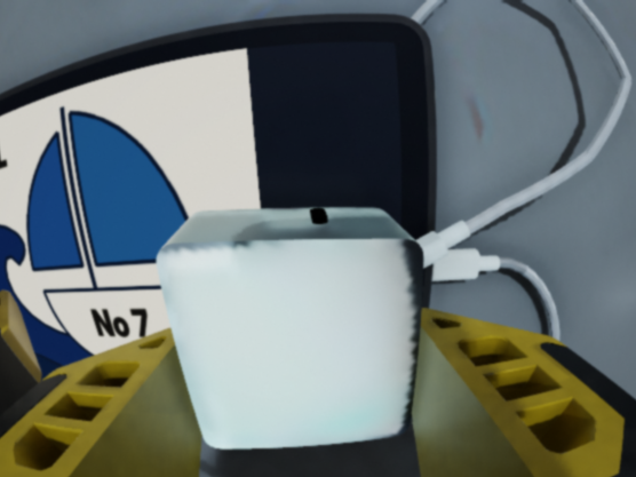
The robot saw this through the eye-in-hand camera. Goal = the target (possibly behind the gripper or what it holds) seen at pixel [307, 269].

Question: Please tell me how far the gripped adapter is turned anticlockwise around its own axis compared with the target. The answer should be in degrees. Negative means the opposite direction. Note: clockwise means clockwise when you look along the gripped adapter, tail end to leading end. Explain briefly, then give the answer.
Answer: Across its leading end, its midline runs from (202, 312) to (393, 298)
Matched to the target, that would run from (202, 313) to (393, 297)
So it's rolled about 1° clockwise
Final answer: -1
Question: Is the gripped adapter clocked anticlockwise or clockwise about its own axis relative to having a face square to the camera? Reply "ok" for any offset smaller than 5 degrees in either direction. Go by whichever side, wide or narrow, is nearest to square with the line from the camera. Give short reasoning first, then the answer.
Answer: Across its leading end, its midline runs from (202, 312) to (393, 298)
Square to the camera, that would run from (202, 312) to (393, 298)
So it's rolled about 0°
Final answer: ok
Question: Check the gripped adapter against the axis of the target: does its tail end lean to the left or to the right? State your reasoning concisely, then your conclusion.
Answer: Leading end at (298, 306)
20 mm back along its center line: (301, 350)
If it were straight, that would be at (296, 348)
The difference has a component of 5.4 px to the right
At about 4.63 px/mm, that's 5.4 / 4.63 = 1.2 mm
Its tail end leans asin(1.2 / 20) = 3° that way, so its leading end points to the left
Final answer: right
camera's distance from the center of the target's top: 11.9 cm
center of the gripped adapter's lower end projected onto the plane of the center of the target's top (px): (299, 271)
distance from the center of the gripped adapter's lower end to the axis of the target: 2.7 mm
